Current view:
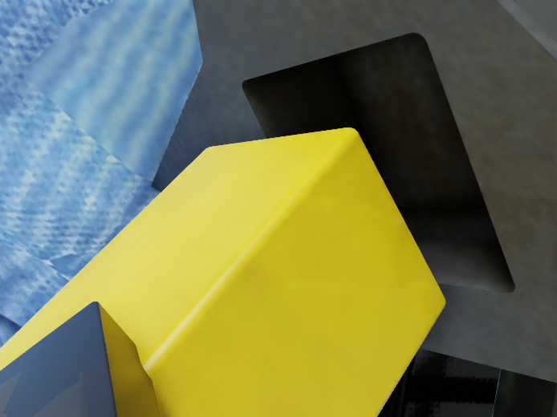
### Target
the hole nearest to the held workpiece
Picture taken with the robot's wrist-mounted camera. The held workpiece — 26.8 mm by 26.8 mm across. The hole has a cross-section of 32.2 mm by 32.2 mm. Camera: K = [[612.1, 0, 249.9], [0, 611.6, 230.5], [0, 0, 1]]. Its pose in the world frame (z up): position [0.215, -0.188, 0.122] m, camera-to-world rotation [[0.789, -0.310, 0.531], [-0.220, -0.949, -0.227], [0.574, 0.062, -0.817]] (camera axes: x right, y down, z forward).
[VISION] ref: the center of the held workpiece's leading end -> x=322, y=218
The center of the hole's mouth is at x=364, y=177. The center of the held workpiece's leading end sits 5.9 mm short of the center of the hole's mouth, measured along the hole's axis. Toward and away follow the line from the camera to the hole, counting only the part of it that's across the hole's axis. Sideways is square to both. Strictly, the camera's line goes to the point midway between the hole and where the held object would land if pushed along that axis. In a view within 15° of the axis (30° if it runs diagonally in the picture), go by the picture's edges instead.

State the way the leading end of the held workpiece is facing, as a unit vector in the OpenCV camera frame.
[0.59, -0.67, 0.46]

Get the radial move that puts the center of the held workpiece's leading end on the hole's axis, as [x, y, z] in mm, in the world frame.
[-0.7, 2.5, 3.8]

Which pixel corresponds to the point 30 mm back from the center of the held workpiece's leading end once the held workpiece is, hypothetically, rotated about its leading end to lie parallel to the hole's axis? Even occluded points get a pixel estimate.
x=142, y=371

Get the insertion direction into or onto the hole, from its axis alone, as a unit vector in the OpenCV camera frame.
[0.70, -0.56, 0.45]

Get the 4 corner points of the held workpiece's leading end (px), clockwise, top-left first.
x=207, y=144, x=358, y=121, x=451, y=302, x=299, y=282

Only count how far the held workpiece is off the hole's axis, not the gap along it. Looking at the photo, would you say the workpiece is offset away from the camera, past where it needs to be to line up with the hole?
Yes

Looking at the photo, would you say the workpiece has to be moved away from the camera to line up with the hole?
No

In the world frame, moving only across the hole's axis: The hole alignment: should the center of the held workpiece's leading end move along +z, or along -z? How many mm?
+z, 4 mm

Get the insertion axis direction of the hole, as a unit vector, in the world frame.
[0.96, 0.27, 0.00]

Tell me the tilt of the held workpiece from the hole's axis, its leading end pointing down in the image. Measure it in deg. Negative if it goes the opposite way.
-9

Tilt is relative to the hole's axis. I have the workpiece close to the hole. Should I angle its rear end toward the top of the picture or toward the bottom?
Top

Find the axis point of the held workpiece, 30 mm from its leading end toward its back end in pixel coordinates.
x=172, y=402

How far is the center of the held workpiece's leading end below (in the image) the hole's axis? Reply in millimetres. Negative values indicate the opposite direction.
1

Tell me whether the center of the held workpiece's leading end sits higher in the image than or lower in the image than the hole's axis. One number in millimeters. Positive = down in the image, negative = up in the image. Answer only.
1

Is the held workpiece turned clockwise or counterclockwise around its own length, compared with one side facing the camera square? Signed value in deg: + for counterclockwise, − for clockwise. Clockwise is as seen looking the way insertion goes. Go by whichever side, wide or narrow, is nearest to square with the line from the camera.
-34

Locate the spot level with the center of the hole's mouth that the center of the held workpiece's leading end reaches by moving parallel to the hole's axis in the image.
x=351, y=194

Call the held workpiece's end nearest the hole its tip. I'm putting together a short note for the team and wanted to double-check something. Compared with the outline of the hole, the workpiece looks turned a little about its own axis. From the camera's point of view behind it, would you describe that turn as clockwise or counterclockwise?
Clockwise

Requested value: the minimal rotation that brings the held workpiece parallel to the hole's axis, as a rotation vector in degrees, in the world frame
[1, -4, -8]
